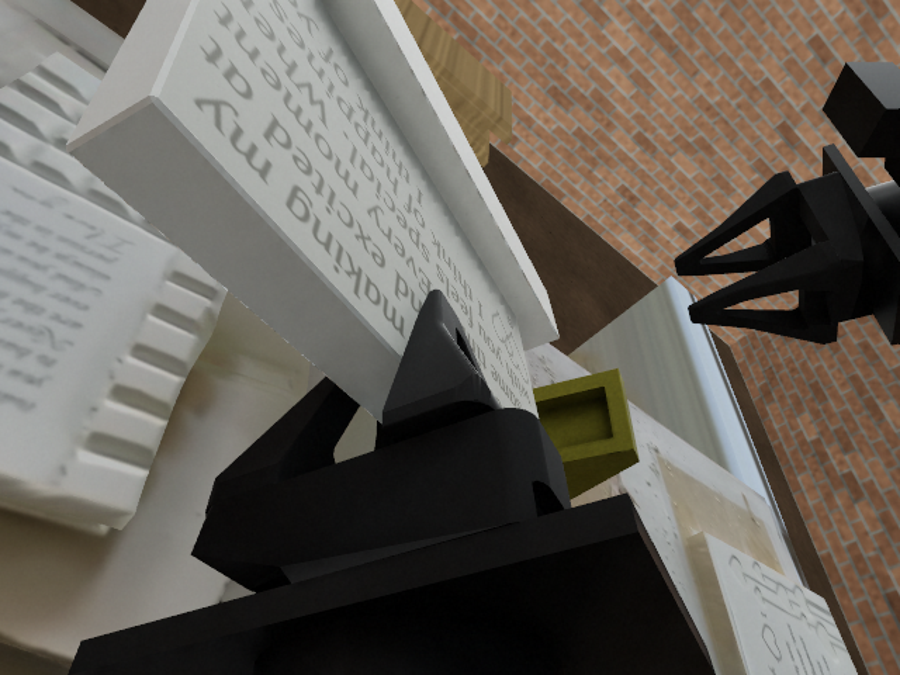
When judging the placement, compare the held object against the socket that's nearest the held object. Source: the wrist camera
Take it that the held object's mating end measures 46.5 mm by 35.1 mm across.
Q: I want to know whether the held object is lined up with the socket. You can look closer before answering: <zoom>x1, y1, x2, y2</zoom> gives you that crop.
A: <zoom>320, 0, 830, 510</zoom>
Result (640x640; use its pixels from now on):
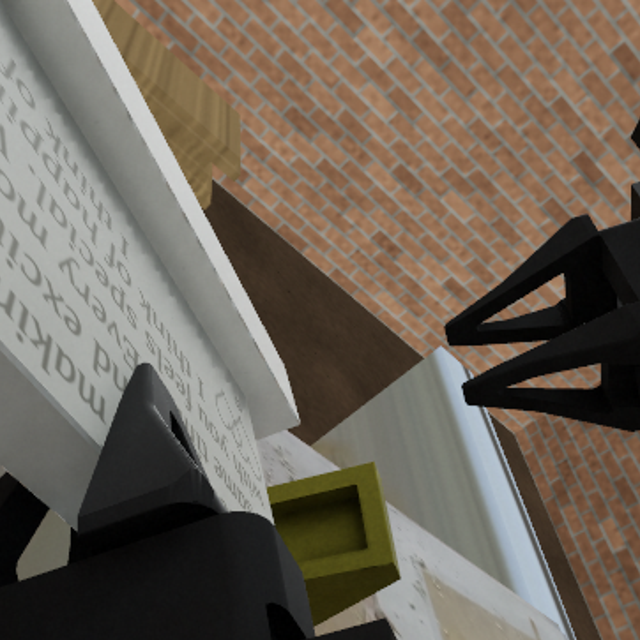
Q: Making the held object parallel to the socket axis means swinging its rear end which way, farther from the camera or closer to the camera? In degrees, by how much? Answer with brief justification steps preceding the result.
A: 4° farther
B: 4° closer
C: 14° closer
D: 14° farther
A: If it were straight, the held object would be seen about 45° from end-on
It's seen about 41° from end-on
Its rear end leans 45 - 41 = 4° closer to the camera, so its leading end points farther from the camera
Final answer: A
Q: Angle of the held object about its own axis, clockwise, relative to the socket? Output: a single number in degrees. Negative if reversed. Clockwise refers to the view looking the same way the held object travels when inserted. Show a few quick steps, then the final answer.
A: Across its leading end, its midline runs from [195, 431] to [292, 394]
Matched to the socket, that would run from [195, 426] to [293, 399]
So it's rolled about 6° counterclockwise
Final answer: -6
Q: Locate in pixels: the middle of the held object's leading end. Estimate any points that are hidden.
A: [243, 413]
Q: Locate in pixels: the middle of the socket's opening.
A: [313, 525]
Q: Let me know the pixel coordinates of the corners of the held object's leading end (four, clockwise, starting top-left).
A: [191, 402], [284, 366], [301, 425], [200, 461]
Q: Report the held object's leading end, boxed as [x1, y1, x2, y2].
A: [191, 366, 301, 461]
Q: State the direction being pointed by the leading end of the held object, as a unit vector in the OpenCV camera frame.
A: [0.43, 0.55, 0.72]
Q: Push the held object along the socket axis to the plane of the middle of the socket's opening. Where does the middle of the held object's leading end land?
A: [310, 530]
